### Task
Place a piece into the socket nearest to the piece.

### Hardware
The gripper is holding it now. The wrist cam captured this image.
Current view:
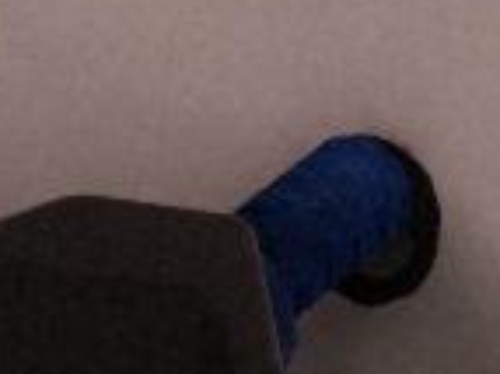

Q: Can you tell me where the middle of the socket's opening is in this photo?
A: x=367, y=220
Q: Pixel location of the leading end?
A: x=361, y=185
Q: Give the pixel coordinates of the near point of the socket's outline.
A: x=414, y=207
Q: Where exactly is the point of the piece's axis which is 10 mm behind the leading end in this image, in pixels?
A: x=291, y=243
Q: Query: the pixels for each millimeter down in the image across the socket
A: 13.7
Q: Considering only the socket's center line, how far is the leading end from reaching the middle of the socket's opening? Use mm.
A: 2.3 mm
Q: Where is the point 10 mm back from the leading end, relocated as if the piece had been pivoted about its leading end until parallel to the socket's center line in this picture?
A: x=278, y=208
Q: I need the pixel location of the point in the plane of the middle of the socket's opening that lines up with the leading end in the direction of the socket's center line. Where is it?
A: x=380, y=180
